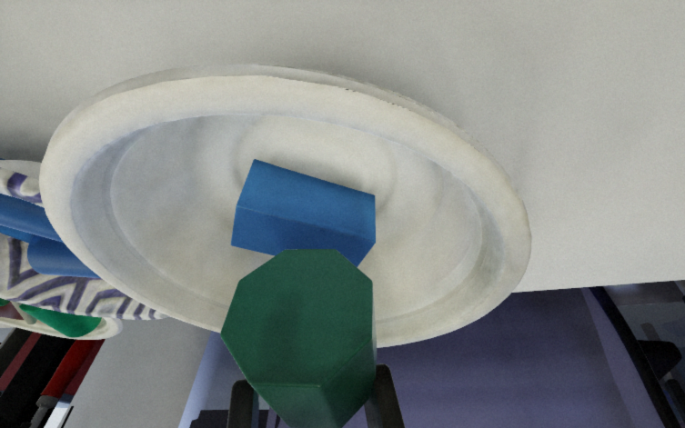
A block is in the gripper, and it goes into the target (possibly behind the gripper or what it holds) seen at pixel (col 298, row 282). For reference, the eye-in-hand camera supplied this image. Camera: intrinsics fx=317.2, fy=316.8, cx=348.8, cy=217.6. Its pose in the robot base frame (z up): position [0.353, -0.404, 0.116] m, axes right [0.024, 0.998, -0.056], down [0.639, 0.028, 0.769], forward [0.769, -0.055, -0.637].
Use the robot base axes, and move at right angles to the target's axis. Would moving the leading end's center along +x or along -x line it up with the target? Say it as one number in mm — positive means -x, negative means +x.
-5.2
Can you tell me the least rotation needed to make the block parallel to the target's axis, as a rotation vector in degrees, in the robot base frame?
[0, 5, 0]
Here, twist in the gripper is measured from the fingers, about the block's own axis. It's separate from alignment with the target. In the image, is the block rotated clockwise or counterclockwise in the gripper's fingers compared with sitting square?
counterclockwise
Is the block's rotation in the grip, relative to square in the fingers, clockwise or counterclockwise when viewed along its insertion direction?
Counterclockwise
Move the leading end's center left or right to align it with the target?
Left
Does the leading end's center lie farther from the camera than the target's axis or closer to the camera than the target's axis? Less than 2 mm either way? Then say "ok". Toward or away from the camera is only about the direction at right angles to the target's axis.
Closer
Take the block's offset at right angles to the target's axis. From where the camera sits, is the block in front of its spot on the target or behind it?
in front
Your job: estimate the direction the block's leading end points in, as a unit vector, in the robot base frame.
[0.08, 0.00, -1.00]
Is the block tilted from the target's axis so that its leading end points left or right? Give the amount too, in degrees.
Right, 0.8°
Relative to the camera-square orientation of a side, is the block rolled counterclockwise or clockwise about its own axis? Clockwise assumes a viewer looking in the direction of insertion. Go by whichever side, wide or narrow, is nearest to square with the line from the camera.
Counterclockwise
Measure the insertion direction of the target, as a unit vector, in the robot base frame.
[0.00, 0.00, -1.00]
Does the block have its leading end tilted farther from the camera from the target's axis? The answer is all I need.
Yes
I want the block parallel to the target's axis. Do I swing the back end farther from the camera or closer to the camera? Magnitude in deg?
Farther, 4.7°
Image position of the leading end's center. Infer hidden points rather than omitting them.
[319, 284]
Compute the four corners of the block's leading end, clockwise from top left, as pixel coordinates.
[279, 248], [340, 247], [351, 312], [304, 312]
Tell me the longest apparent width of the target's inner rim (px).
436 px
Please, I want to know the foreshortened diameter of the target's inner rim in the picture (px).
223 px
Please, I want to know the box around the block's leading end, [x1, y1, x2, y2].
[279, 247, 351, 312]
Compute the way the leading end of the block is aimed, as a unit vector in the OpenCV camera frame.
[0.06, -0.71, 0.70]
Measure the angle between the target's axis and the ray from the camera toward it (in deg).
62.8°
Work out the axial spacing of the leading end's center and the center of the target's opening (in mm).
3.2 mm
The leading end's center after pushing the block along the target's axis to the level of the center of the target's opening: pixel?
[320, 276]
